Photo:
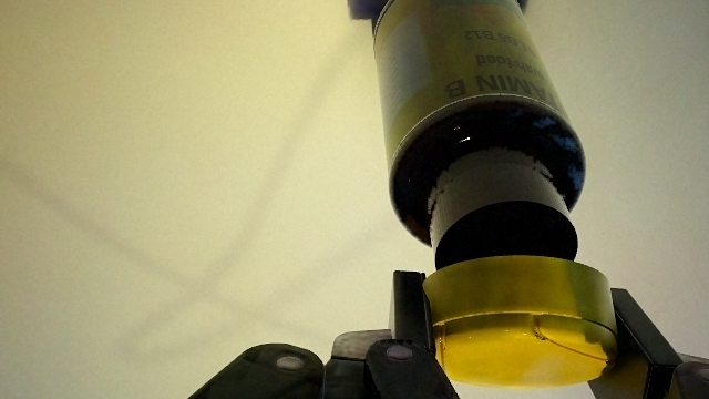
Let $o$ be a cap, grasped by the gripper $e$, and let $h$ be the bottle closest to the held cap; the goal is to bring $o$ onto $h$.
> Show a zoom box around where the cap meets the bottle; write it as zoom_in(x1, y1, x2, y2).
zoom_in(330, 89, 640, 399)
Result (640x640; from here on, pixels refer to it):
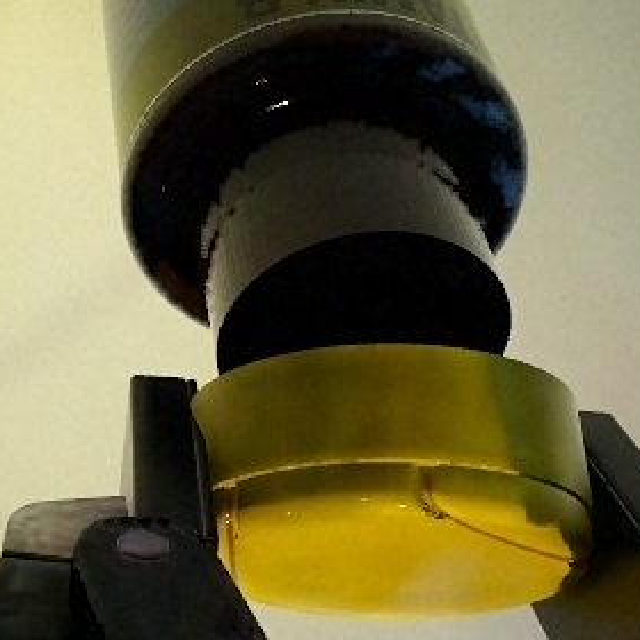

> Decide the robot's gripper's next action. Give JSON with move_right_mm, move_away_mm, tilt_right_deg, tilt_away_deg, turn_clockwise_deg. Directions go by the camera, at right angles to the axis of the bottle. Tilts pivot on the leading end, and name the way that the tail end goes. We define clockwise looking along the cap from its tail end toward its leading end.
{"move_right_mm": 0.4, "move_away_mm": -0.2, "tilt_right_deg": 12, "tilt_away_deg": -21, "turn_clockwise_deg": 0}
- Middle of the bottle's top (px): [362, 342]
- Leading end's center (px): [378, 415]
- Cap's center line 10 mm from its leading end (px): [382, 509]
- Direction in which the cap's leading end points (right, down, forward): [0.06, -0.89, 0.45]
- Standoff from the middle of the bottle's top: 10.5 mm
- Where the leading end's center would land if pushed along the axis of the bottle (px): [359, 345]
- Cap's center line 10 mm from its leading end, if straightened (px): [398, 490]
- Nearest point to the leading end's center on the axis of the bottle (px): [381, 413]
